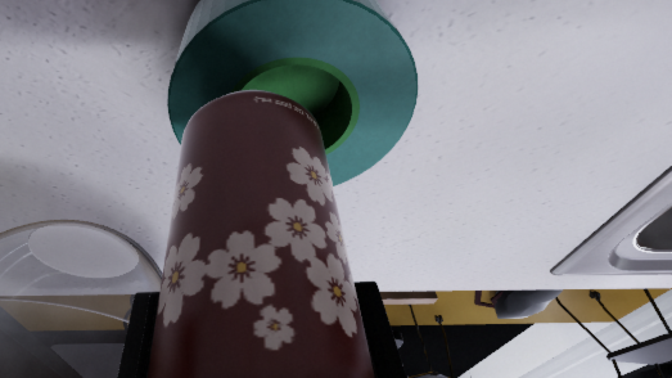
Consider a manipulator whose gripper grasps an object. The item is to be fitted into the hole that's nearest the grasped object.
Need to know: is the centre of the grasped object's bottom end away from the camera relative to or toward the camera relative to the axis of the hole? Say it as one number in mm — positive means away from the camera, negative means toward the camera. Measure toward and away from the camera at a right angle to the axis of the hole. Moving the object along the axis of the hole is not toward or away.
-9.4
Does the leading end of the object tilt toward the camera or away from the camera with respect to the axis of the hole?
Toward
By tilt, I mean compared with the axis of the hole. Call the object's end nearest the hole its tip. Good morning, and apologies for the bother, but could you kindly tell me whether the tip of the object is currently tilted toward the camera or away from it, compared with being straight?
Toward
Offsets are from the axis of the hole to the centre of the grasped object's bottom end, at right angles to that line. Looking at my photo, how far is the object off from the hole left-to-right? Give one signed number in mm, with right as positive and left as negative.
-18.7 mm
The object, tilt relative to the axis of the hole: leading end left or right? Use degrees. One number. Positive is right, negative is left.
-0.8
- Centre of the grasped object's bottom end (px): (251, 130)
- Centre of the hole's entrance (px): (291, 117)
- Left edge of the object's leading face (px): (197, 135)
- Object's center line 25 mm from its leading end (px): (253, 177)
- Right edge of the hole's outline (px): (351, 113)
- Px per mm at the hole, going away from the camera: 1.6
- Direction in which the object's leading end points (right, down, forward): [-0.04, -0.75, 0.66]
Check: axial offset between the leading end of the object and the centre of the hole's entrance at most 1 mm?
No
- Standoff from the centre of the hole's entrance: 18.6 mm
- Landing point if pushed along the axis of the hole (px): (251, 105)
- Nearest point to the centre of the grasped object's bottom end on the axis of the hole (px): (295, 143)
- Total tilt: 5.6 degrees
